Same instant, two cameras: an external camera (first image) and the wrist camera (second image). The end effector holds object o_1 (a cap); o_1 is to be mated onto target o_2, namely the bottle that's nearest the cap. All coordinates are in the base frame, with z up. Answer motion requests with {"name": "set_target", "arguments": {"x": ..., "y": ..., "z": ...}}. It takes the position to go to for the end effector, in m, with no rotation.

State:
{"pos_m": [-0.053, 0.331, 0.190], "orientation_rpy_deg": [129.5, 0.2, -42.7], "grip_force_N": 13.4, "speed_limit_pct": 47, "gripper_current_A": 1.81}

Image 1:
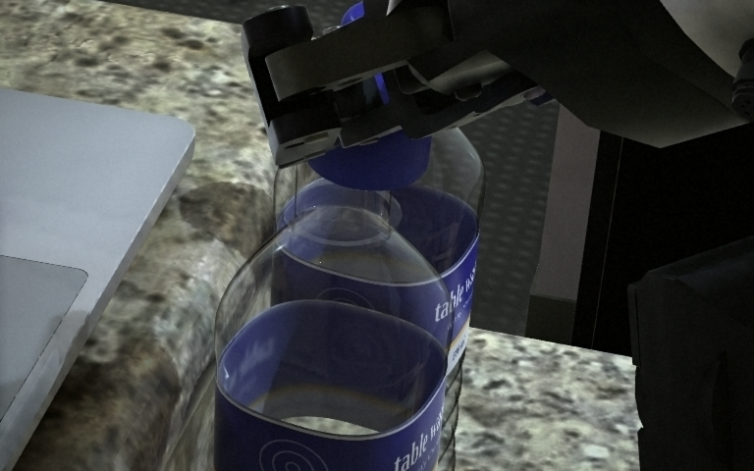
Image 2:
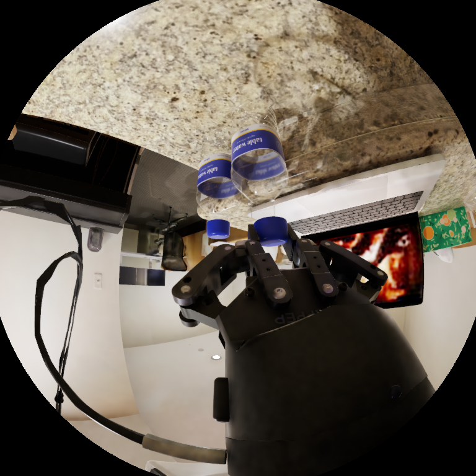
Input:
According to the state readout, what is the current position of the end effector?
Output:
[-0.053, 0.331, 0.190]
